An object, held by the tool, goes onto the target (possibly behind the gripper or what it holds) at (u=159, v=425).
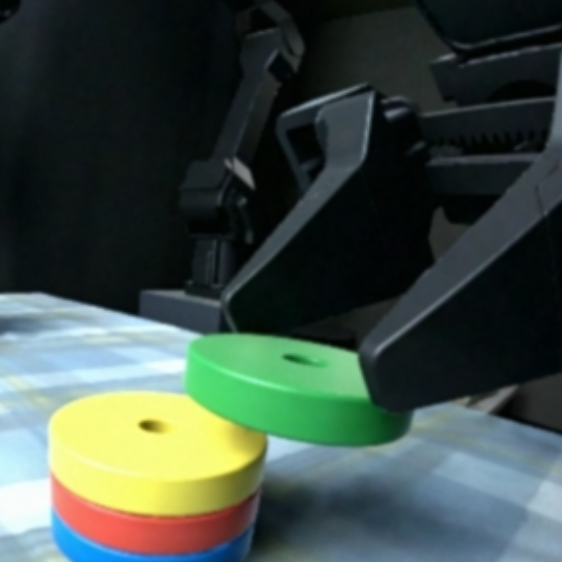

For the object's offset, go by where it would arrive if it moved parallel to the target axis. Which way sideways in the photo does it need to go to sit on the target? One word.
left
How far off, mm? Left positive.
-25.6 mm
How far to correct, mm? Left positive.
25.6 mm
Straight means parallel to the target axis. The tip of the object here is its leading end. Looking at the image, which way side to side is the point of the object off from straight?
Left
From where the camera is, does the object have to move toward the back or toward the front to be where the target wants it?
back
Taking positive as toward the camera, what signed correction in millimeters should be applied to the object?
-2.1 mm
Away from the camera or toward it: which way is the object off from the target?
toward
